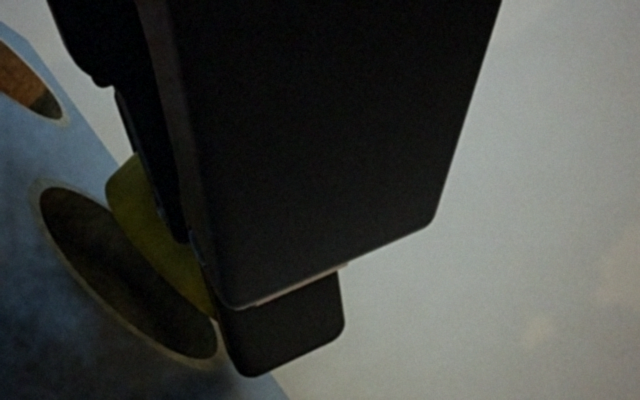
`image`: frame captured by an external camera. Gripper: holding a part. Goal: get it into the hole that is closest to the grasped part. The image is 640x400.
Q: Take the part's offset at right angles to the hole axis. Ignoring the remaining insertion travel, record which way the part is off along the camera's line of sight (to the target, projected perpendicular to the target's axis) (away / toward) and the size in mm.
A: Away, 7.8 mm
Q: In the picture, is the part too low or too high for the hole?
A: It's too low in the picture.
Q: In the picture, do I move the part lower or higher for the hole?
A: Move it higher in the picture.
